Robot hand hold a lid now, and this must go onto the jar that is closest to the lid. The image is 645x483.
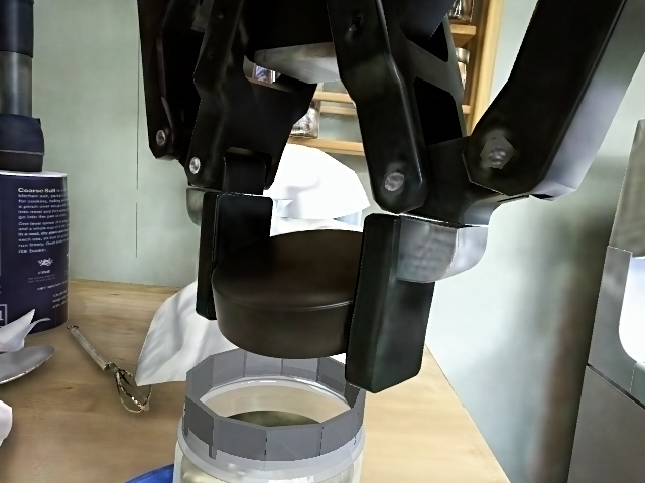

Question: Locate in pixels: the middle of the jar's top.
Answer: [277, 379]
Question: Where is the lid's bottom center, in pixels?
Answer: [311, 304]
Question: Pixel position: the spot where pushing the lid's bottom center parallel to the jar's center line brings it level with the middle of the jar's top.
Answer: [306, 366]
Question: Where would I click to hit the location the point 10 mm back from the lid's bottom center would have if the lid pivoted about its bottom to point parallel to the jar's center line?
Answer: [315, 269]
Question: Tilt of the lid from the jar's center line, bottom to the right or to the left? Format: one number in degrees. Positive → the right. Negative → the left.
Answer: 10
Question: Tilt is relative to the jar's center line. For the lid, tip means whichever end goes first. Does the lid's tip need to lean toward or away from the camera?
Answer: It needs to lean toward the camera.
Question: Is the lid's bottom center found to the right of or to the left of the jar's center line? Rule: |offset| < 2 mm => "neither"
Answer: Right
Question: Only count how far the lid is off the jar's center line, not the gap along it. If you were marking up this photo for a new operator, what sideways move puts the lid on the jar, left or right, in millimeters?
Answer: Left, 7 mm
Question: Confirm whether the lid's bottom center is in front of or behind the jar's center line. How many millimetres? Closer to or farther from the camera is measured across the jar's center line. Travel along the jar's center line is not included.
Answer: Behind, 9 mm
